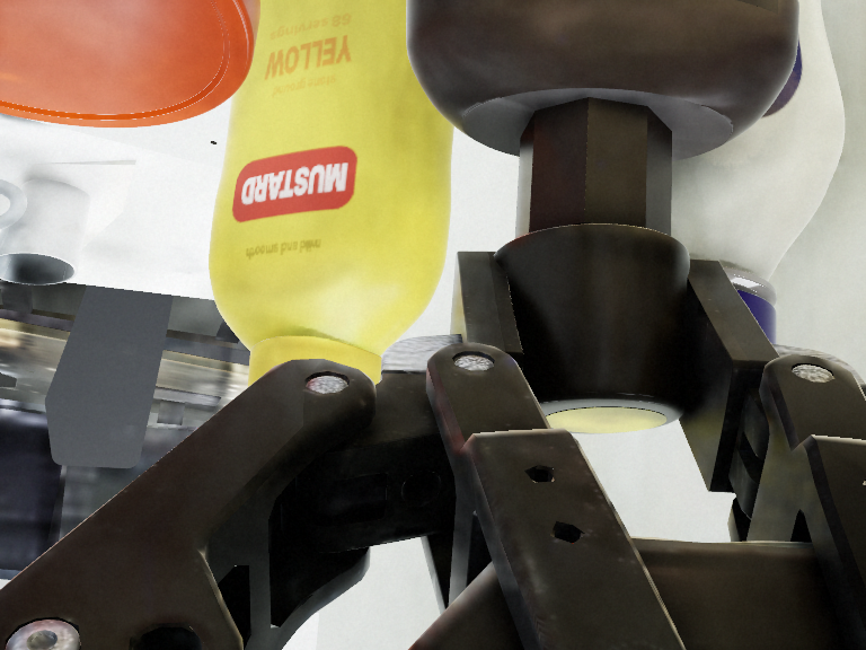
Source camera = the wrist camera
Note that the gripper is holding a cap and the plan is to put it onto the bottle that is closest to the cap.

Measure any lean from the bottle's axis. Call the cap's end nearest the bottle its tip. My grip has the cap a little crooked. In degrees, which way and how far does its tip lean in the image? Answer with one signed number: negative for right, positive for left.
3°
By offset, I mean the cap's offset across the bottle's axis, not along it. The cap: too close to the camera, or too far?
Too close
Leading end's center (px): (588, 260)
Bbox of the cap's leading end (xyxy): [492, 223, 689, 292]
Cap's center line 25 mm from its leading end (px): (592, 410)
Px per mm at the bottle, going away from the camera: 2.1
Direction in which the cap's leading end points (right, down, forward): [0.02, -0.96, 0.30]
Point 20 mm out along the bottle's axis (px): (587, 365)
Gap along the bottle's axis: 4.0 mm
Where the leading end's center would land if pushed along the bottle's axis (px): (589, 237)
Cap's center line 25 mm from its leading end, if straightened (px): (583, 410)
